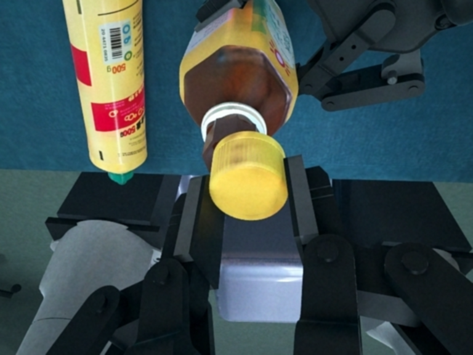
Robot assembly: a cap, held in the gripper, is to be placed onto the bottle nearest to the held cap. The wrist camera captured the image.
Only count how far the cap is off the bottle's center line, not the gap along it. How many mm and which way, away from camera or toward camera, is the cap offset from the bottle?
2.1 mm toward the camera.
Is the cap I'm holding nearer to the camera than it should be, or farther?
It's nearer than it should be.
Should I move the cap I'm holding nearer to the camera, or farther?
I should move it farther.
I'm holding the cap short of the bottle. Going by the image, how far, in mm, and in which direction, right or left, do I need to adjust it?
7.0 mm, left
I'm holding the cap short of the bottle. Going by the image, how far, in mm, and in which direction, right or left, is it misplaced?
7.0 mm, right
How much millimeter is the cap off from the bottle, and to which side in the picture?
7.0 mm to the right
